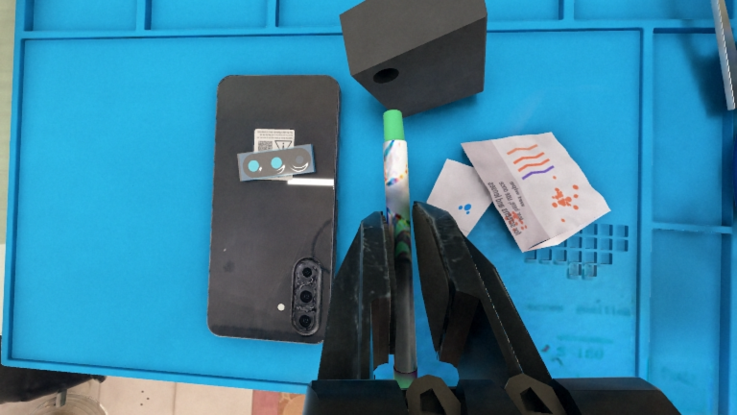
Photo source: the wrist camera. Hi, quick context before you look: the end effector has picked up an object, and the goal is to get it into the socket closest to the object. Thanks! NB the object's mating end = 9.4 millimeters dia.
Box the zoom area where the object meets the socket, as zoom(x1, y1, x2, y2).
zoom(320, 30, 470, 180)
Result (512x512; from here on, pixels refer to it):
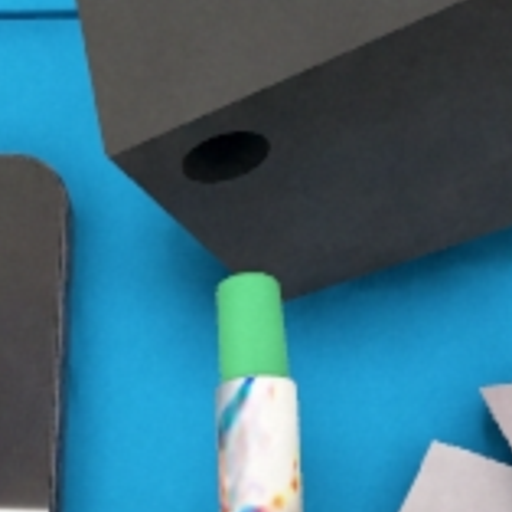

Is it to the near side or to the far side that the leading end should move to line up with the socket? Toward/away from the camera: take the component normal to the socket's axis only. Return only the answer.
Far side

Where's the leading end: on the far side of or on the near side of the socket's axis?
Near side

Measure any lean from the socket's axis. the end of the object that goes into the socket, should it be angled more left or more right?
left

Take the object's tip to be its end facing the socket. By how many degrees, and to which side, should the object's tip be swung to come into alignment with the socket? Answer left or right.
8 degrees, left

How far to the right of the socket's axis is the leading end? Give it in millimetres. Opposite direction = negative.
-0.1
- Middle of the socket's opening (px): (225, 158)
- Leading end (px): (247, 282)
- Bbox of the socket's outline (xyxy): [181, 131, 269, 182]
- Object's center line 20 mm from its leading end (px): (255, 456)
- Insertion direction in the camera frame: [-0.18, -0.98, 0.02]
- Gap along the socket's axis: 15.6 mm
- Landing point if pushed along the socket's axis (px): (222, 150)
